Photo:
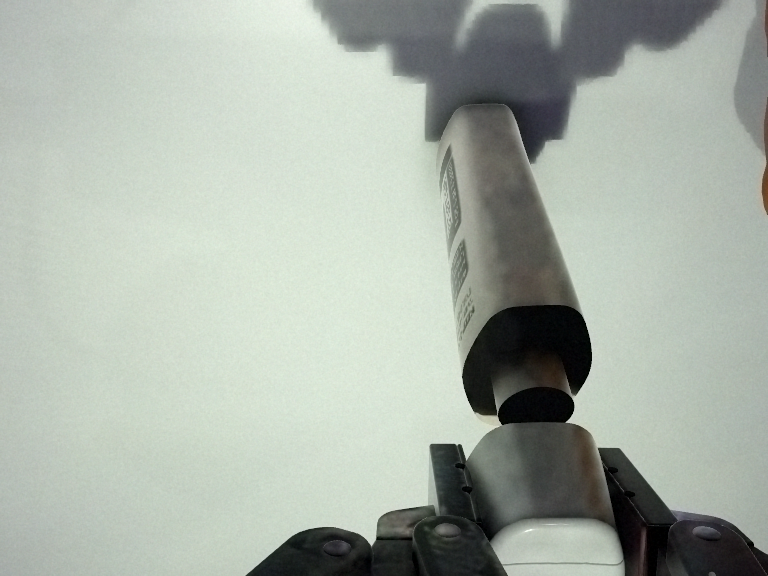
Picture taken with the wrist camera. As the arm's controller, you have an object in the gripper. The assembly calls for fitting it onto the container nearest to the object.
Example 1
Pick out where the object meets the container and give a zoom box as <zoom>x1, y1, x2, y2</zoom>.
<zoom>410, 316, 670, 576</zoom>
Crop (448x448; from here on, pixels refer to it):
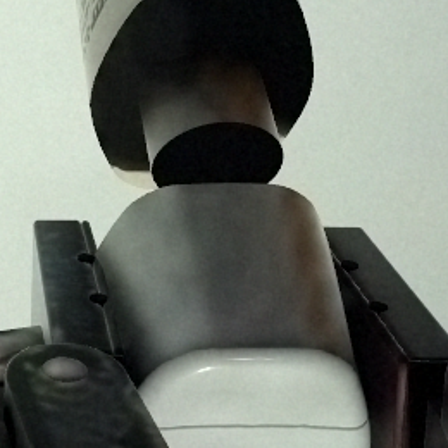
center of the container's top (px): [217, 165]
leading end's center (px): [203, 304]
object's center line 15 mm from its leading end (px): [223, 413]
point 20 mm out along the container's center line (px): [247, 294]
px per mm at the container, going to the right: 7.4
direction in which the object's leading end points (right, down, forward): [0.00, -0.61, 0.79]
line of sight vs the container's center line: 54°
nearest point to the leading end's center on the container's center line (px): [248, 297]
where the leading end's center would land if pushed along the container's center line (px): [176, 172]

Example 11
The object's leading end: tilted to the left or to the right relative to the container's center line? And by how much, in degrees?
right, 1°

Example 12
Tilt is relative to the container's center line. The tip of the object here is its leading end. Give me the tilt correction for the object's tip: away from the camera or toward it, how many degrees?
Toward the camera, 5°

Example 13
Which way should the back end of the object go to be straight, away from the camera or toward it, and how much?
Away from the camera, 5 degrees.
